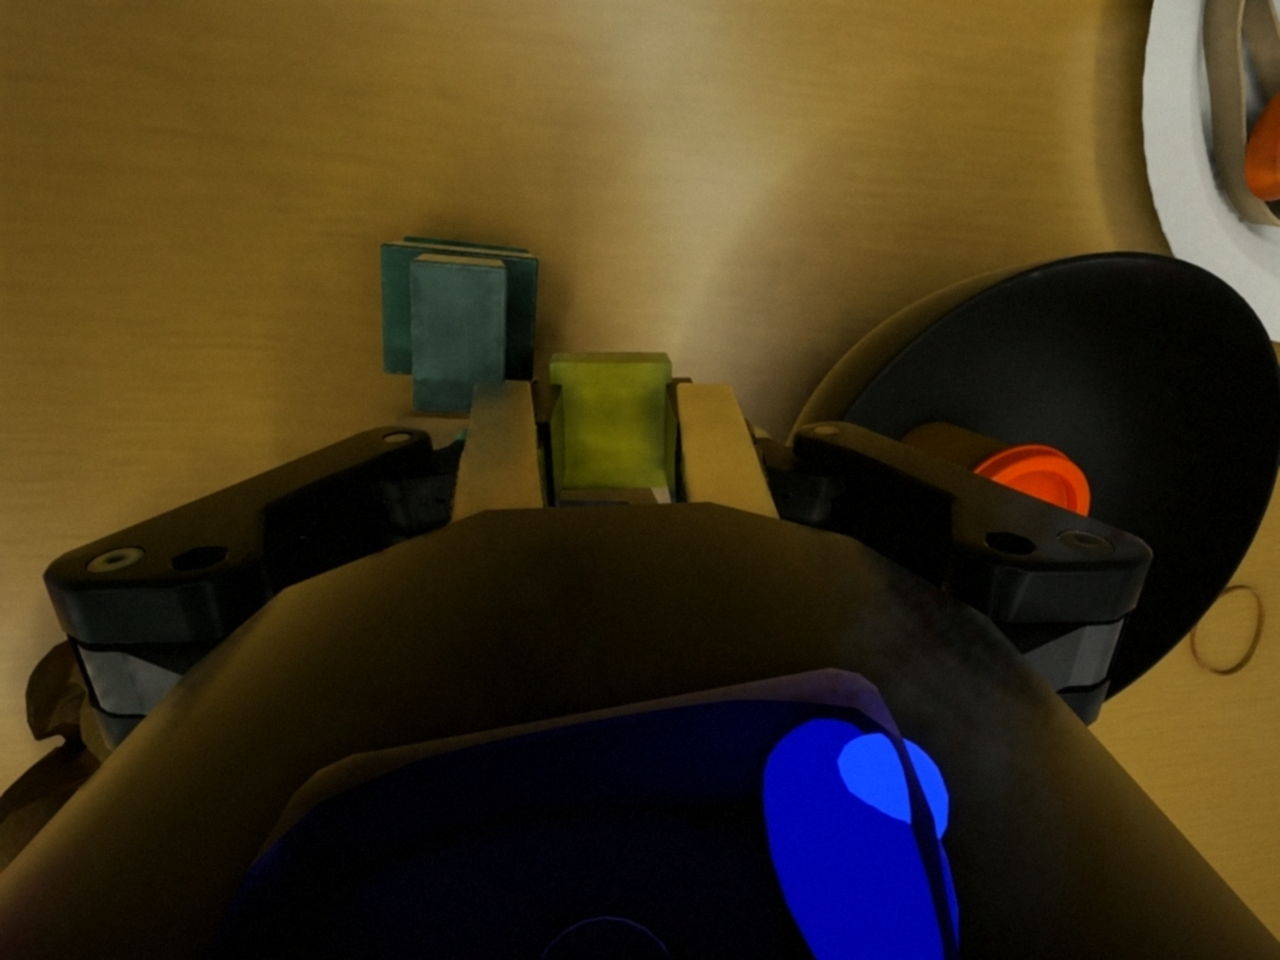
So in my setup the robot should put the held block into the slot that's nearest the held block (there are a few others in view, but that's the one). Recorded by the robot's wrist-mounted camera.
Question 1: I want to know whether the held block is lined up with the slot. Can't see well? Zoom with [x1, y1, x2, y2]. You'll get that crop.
[430, 290, 810, 670]
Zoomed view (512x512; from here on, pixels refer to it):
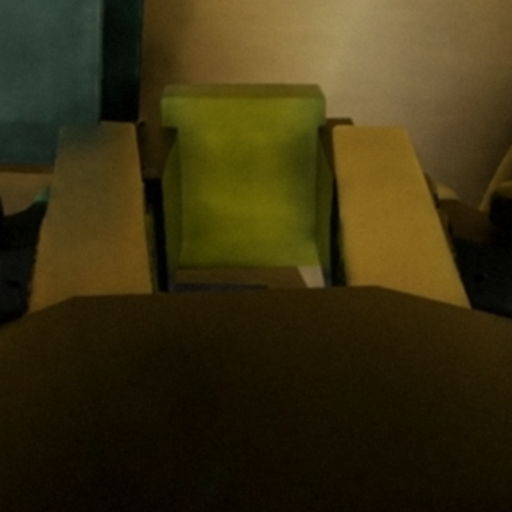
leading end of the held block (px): (244, 259)
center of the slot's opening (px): (187, 300)
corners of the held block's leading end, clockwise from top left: (172, 249), (316, 247), (321, 269), (168, 272)
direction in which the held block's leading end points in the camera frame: [0.00, 0.93, 0.36]
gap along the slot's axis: 4.7 mm
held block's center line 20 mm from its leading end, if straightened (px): (253, 158)
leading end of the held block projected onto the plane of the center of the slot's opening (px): (242, 282)
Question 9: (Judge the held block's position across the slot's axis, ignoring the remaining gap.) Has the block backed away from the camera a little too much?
Yes
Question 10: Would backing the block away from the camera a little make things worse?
Yes
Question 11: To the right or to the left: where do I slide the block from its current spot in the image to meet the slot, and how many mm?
To the left, 10.1 mm
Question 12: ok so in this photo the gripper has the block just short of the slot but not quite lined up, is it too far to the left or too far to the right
too far to the right
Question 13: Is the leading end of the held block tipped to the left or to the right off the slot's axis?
right
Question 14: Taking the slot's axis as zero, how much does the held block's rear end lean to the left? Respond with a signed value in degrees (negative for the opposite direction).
+5
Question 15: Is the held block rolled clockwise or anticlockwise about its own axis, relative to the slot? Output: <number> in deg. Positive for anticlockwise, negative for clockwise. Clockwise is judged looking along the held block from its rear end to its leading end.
-8
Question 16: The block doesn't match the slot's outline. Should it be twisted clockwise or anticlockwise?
anticlockwise
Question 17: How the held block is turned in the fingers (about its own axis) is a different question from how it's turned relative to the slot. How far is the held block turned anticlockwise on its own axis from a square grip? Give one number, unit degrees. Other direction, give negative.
0
